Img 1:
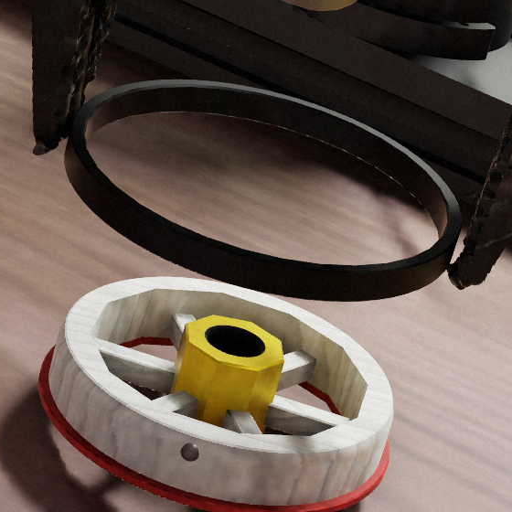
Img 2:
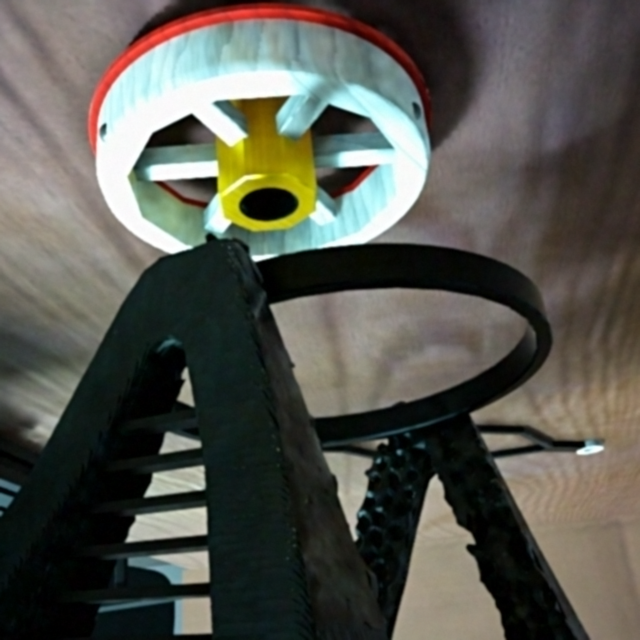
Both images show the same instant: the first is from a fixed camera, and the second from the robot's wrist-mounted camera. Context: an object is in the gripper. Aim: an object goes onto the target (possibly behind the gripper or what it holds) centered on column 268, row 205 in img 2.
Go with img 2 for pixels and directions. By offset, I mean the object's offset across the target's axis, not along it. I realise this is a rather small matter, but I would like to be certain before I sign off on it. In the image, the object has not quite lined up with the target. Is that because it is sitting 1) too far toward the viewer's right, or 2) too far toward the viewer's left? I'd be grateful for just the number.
1

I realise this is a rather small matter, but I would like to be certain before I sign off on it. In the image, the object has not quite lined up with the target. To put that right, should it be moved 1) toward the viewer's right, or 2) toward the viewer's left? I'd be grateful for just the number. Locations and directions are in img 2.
2

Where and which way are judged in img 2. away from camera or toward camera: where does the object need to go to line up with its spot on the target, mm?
away from camera, 3 mm

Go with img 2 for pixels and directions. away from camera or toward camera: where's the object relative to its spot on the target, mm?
toward camera, 3 mm
